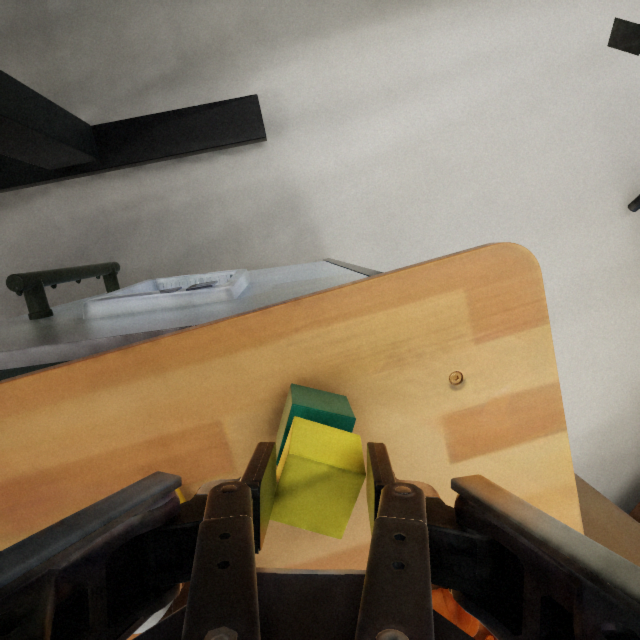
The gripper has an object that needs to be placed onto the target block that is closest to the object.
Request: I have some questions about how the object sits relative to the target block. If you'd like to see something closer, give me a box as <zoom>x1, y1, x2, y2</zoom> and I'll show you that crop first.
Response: <zoom>240, 360, 390, 510</zoom>
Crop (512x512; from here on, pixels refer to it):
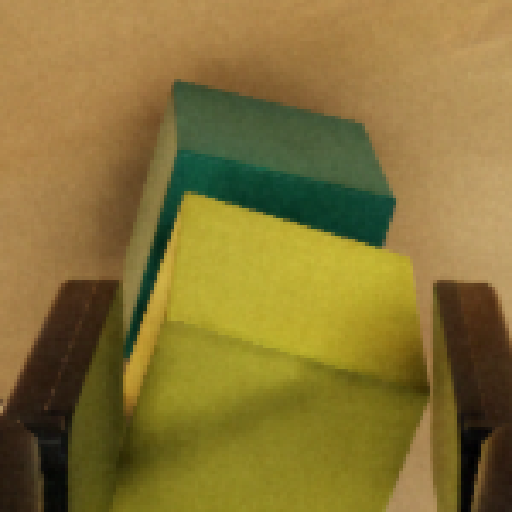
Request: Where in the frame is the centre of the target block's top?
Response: [259, 280]
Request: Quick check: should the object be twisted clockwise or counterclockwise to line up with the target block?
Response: counterclockwise
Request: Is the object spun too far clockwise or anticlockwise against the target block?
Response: clockwise
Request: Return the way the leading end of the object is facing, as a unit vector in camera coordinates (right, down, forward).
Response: [0.02, -0.24, 0.97]
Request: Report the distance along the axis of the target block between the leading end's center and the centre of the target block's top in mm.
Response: 5.3 mm
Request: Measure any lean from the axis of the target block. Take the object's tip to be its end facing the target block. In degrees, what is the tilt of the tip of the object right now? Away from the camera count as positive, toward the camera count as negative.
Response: -3.2°
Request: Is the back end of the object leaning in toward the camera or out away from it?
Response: away
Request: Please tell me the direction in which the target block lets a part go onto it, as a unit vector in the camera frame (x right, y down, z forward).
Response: [-0.09, -0.17, 0.98]
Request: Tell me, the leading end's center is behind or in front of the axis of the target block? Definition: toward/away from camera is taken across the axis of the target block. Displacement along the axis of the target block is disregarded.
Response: behind
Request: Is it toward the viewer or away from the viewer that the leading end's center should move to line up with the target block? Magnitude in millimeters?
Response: 3.1 mm toward
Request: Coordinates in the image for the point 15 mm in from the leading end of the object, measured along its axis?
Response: [261, 393]
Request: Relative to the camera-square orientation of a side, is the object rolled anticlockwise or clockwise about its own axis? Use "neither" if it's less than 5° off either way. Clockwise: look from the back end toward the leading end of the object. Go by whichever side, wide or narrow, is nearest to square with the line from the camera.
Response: clockwise
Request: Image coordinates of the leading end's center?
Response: [264, 322]
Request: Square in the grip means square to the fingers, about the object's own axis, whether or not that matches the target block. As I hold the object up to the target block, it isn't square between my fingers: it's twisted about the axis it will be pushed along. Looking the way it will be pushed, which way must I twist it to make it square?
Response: Counterclockwise
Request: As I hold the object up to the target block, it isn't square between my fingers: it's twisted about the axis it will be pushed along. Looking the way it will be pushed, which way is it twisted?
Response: Clockwise
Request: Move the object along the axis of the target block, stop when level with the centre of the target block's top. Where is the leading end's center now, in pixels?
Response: [261, 303]
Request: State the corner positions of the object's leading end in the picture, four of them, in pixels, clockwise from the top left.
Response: [185, 188], [412, 255], [339, 450], [120, 387]
